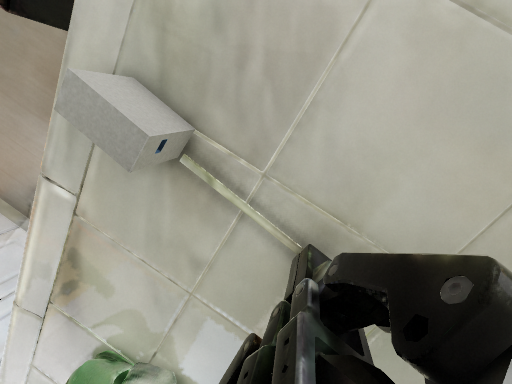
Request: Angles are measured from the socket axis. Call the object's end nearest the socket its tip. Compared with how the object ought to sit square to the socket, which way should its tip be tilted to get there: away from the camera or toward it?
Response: Away from the camera
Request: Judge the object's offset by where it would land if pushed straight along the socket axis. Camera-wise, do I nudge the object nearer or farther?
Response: nearer
